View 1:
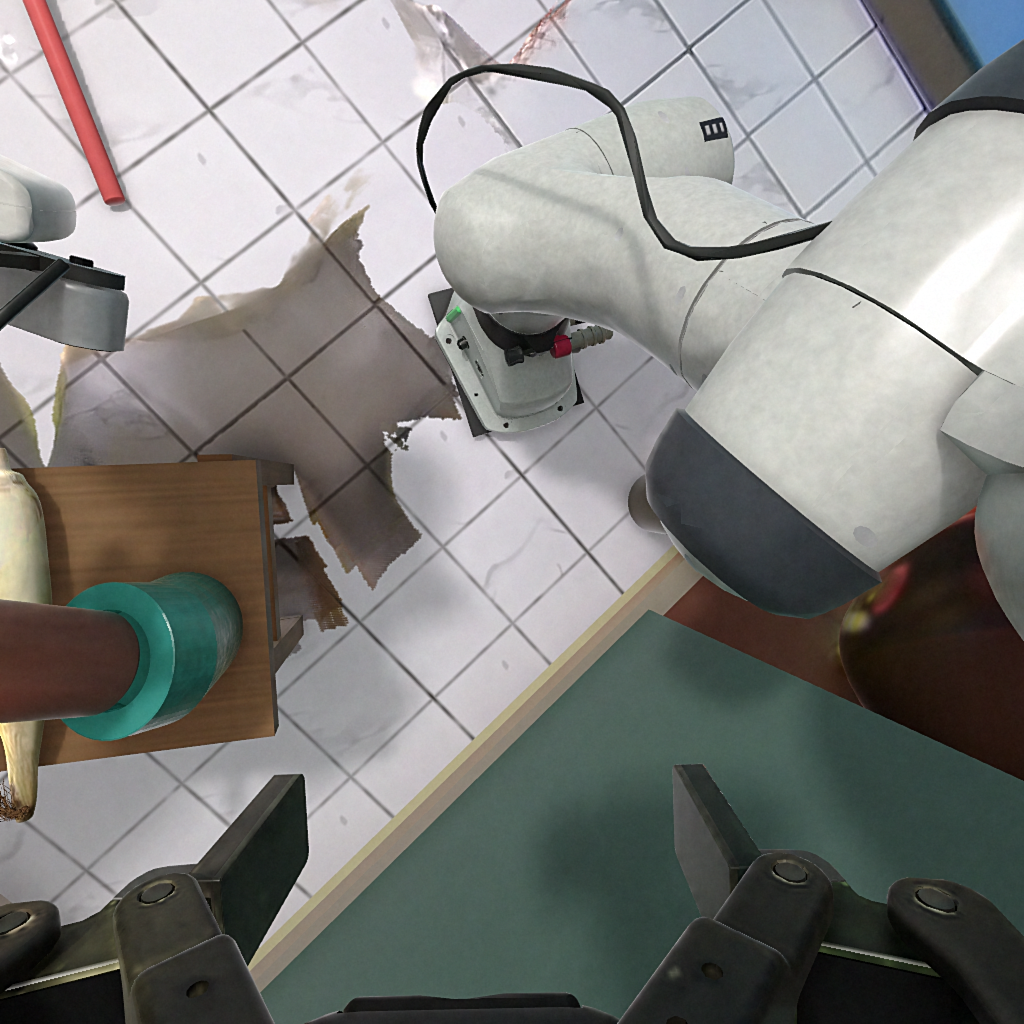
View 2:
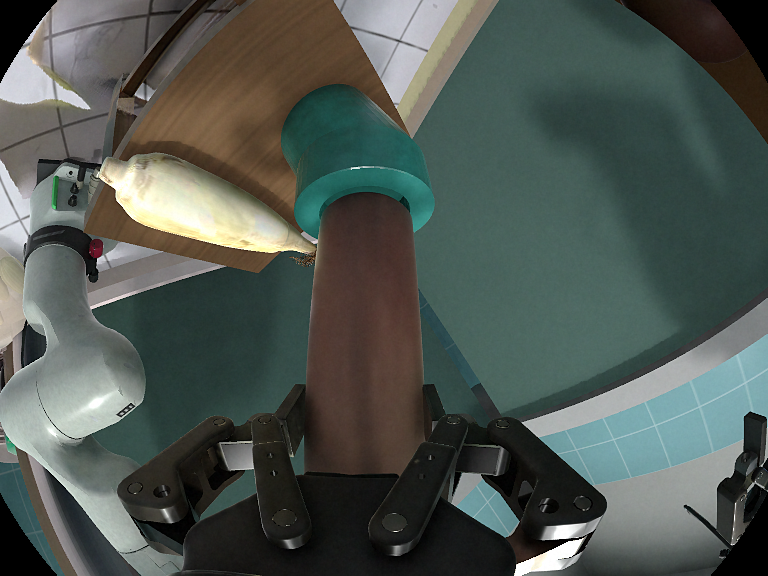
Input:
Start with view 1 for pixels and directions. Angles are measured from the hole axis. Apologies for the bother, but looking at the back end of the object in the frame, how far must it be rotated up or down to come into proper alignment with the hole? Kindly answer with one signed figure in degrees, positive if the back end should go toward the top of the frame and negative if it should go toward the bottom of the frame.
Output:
-8°

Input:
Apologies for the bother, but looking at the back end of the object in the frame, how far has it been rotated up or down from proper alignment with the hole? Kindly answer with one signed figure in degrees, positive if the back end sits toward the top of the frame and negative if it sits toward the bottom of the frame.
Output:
+8°
